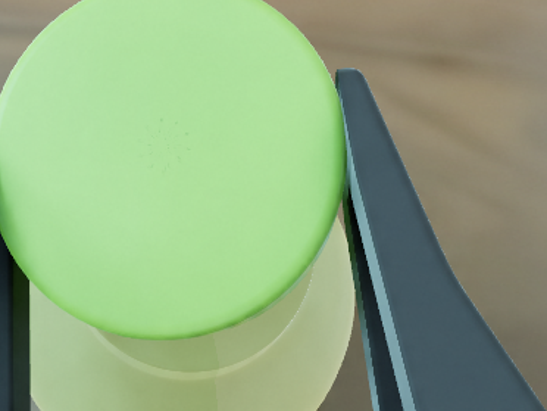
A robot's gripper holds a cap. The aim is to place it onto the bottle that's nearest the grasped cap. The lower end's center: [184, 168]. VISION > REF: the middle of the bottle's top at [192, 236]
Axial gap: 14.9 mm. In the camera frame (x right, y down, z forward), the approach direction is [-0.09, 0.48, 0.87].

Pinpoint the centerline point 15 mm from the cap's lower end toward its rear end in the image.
[170, 153]

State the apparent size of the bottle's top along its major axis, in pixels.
256

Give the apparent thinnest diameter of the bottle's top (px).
252

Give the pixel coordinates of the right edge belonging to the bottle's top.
[317, 256]

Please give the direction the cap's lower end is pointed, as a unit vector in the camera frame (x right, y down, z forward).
[0.07, 0.32, 0.94]

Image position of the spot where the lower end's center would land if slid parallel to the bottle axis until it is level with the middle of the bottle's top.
[180, 196]

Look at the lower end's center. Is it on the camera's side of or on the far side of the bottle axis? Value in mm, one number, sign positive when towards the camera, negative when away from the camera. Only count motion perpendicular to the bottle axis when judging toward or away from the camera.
-6.2

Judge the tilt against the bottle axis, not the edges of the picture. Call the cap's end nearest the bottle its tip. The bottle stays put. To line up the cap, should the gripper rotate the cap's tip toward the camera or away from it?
Rotate the tip 11° toward the camera.

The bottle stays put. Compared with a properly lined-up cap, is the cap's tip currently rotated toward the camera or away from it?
The tip is rotated 11° away from the camera.

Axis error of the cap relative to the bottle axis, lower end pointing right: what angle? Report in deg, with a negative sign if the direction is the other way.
8

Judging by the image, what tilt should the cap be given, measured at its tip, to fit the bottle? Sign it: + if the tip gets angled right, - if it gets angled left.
-8°
